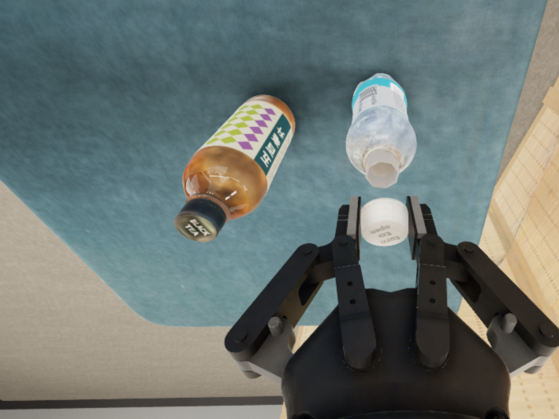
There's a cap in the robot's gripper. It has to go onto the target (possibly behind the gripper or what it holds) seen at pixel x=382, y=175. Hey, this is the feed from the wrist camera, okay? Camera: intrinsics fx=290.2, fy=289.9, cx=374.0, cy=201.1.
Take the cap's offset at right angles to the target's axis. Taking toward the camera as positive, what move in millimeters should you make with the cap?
5.6 mm
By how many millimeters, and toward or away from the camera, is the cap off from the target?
5.6 mm away from the camera.
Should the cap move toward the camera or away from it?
toward
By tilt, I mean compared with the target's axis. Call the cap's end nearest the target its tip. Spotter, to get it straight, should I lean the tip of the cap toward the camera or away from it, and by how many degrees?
Away from the camera, 10.7°
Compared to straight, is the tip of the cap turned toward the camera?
Yes
